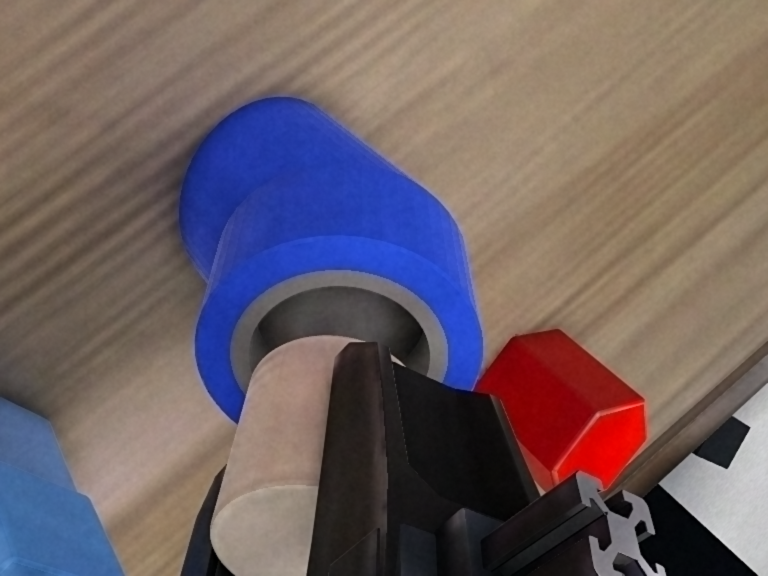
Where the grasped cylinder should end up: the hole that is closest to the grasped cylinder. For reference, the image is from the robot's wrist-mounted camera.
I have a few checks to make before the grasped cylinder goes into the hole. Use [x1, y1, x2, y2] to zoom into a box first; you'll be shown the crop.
[140, 230, 480, 570]
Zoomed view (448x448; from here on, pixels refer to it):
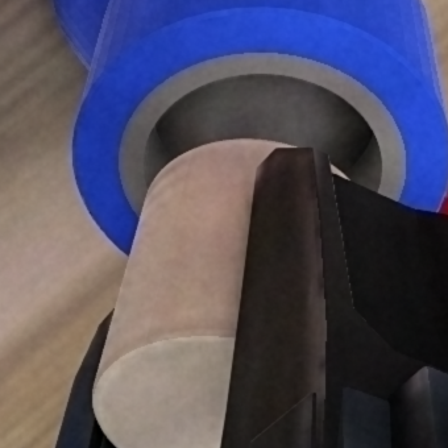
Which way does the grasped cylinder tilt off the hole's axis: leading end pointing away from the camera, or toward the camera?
toward
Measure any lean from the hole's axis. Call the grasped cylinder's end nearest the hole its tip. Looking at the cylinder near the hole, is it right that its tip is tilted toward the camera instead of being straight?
Yes
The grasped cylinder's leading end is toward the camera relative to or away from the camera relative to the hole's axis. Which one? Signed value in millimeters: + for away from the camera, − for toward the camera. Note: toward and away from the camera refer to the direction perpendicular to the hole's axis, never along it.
+1.8
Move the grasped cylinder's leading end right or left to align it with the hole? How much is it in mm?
0.4 mm right
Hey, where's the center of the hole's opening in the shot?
(263,171)
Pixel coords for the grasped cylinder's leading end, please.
(258,220)
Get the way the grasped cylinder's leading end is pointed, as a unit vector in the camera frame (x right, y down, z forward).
[0.07, -0.63, 0.78]
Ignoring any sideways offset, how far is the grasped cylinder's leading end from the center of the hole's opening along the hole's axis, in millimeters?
7.4 mm
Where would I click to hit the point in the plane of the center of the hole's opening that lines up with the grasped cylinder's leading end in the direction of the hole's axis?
(259,181)
